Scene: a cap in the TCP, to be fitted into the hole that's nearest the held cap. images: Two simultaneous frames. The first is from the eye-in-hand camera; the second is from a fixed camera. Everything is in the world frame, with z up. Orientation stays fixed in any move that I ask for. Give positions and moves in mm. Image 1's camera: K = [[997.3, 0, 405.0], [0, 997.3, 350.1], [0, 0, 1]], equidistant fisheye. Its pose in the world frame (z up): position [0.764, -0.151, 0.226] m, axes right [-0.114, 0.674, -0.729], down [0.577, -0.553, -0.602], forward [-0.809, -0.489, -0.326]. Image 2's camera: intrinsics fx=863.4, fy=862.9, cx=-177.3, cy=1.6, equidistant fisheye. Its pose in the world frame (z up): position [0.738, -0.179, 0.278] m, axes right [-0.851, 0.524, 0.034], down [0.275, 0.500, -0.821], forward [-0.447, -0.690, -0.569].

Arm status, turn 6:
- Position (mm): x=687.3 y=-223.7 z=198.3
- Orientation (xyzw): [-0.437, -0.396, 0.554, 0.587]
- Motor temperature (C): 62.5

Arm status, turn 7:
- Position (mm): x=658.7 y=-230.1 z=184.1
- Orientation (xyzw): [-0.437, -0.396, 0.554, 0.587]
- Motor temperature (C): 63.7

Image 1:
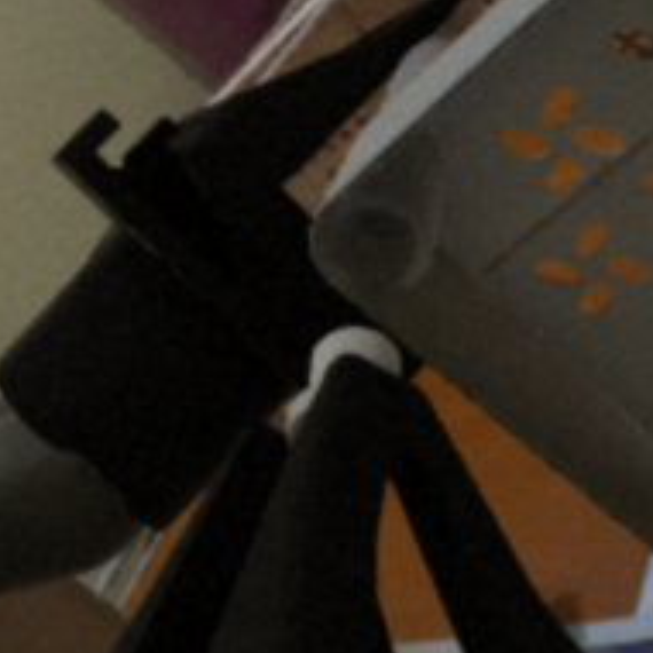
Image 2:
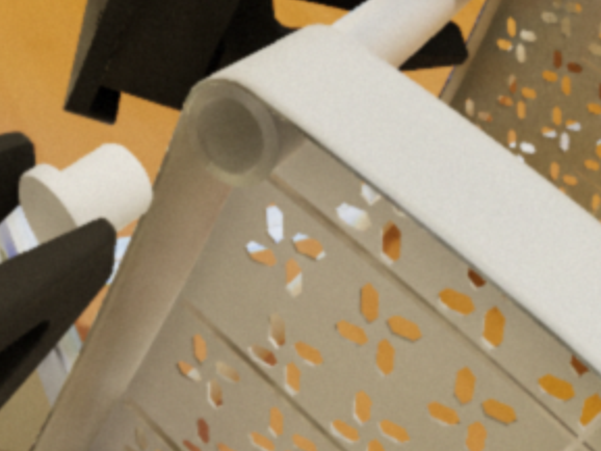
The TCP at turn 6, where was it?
x=687.3 y=-223.7 z=198.3
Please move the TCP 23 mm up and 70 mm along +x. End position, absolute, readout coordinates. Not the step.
x=728.7 y=-230.1 z=207.1
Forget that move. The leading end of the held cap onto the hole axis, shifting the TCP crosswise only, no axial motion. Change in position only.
x=0.0 y=7.0 z=5.9
